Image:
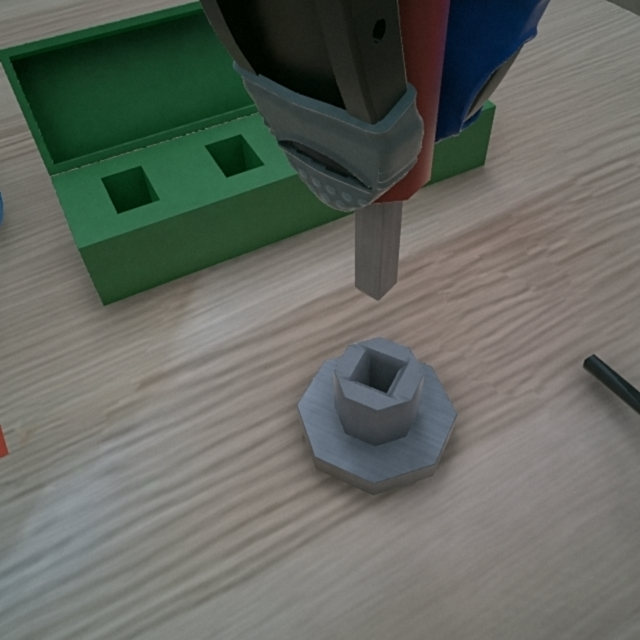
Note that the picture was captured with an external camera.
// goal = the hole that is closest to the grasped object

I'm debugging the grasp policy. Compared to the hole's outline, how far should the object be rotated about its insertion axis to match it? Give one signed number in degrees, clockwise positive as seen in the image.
-12°
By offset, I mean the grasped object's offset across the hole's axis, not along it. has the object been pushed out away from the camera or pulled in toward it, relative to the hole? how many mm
pushed out away from the camera, 0.9 mm
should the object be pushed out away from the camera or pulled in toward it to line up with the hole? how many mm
pulled in toward the camera, 0.9 mm
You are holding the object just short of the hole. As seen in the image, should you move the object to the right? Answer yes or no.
Yes
